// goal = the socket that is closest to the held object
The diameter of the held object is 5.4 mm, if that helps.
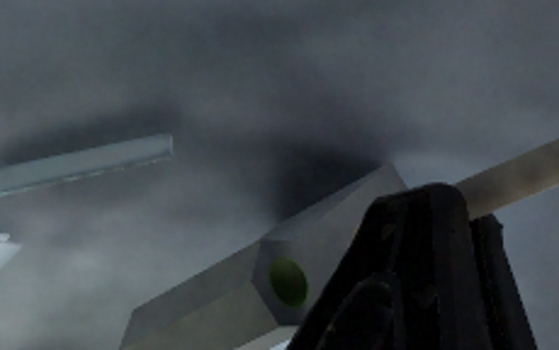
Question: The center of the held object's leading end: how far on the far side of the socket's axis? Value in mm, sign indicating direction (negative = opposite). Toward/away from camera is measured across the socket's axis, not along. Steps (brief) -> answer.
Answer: Leading end at [364, 243], socket at [289, 282]
Gap along the axis ≈ 12.6 mm
Pushed straight in, it lands at [302, 275]
Its miss has a component of 15.1 px farther from the camera
Scale that way ≈ 4.67 px/mm
Offset = 15.1 / 4.67 = 3.2 mm
=> 3.2
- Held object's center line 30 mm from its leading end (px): [542, 168]
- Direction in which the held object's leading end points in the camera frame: [-0.77, 0.41, 0.49]
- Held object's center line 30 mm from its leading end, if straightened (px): [535, 155]
